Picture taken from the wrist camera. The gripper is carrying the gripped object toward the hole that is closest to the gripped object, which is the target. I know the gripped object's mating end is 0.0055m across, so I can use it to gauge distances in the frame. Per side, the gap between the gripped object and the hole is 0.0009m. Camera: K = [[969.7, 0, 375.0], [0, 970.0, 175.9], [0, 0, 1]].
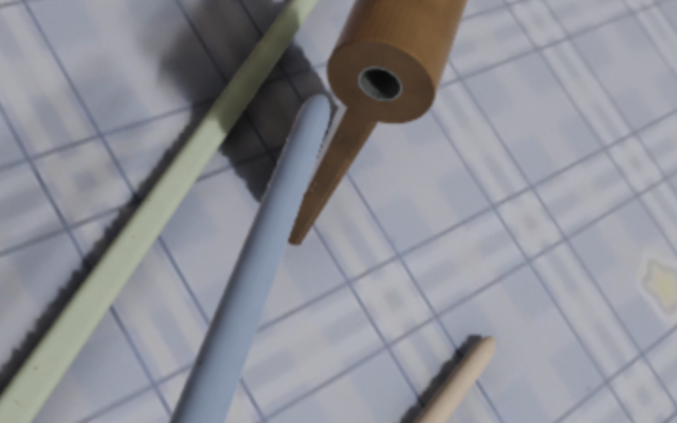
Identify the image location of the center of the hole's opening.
(380, 84)
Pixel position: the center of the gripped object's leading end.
(321, 97)
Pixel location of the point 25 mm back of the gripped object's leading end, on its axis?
(286, 188)
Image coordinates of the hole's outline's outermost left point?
(360, 76)
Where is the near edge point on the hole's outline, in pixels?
(385, 70)
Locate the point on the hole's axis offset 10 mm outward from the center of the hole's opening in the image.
(364, 124)
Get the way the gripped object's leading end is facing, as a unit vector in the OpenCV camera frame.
[0.16, -0.60, 0.78]
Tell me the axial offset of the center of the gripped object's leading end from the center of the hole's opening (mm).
8.3
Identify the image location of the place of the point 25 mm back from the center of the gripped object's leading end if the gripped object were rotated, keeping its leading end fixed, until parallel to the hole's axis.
(272, 210)
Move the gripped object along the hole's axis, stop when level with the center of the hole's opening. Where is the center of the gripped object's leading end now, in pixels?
(335, 64)
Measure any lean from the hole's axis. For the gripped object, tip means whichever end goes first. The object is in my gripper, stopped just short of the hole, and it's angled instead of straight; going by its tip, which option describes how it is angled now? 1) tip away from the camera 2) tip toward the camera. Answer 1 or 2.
1
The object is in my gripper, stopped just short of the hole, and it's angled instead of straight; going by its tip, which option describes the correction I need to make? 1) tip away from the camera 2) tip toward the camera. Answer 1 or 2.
2
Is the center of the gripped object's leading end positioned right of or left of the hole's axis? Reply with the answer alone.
left
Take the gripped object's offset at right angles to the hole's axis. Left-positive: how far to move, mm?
-8.4 mm
